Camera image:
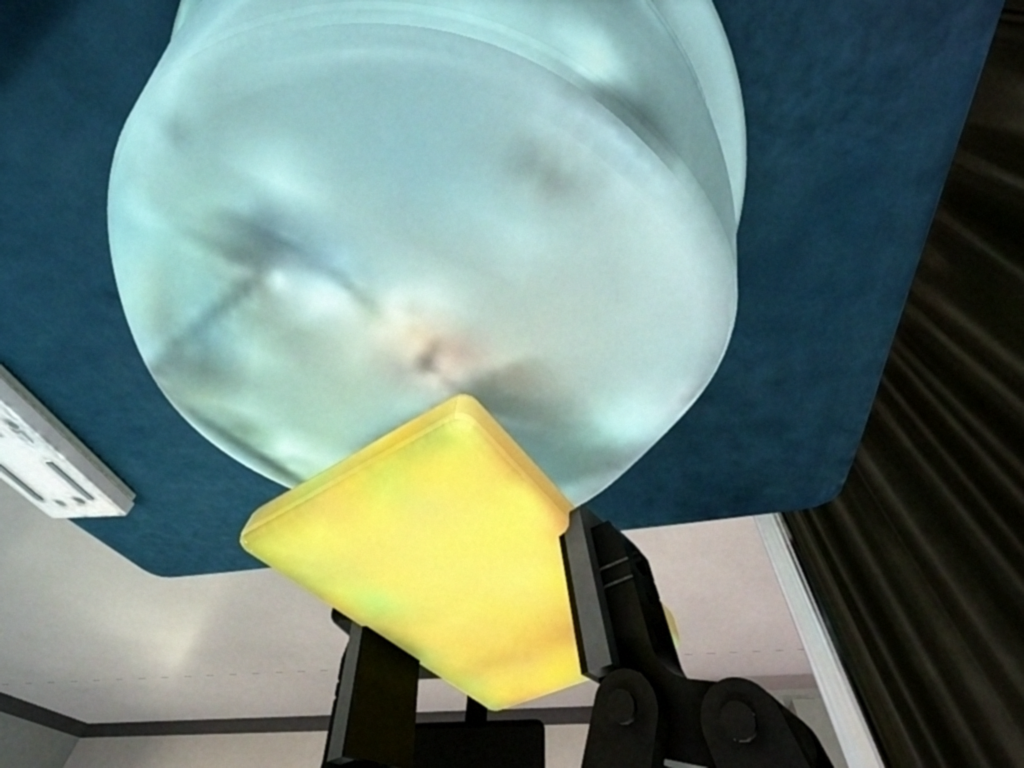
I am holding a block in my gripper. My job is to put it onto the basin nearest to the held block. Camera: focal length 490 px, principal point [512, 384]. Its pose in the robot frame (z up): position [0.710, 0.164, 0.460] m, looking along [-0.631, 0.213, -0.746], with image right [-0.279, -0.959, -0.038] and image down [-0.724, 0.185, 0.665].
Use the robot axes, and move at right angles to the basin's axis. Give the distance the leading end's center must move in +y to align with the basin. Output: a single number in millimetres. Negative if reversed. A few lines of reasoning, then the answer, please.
Move right ≈ -25.3 mm, along [-0.45, -0.89, 0.00]
Move away from the camera ≈ -26.5 mm, along [-0.89, 0.45, 0.00]
y: -25.3 × -0.89 + -26.5 × 0.45 = 10.6 mm
Answer: +10.6

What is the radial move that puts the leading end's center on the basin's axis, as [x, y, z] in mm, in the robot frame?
[35.1, 10.7, 0.0]

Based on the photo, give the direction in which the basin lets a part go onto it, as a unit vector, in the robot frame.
[0.00, 0.00, -1.00]

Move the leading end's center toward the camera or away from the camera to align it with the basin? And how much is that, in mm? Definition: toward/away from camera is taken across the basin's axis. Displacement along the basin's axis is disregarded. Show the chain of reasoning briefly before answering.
Leading end at [481, 564], basin at [424, 381]
Gap along the axis ≈ 43.8 mm
Pushed straight on, it lands at [491, 447]
Its miss has a component of 55.4 px away from the camera
Scale that way ≈ 2.09 px/mm
Offset = 55.4 / 2.09 = 26.5 mm
Answer: toward, 26.5 mm

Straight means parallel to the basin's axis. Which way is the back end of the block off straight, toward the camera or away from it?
Toward the camera, by 9°.

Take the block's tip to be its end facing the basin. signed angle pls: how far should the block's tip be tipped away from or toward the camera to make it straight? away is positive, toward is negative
-9°

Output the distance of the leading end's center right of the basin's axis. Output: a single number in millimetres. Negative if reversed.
+25.3
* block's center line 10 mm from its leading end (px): [478, 595]
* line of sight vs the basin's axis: 43 deg
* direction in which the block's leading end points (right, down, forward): [0.02, -0.54, 0.84]
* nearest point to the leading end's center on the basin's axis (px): [394, 498]
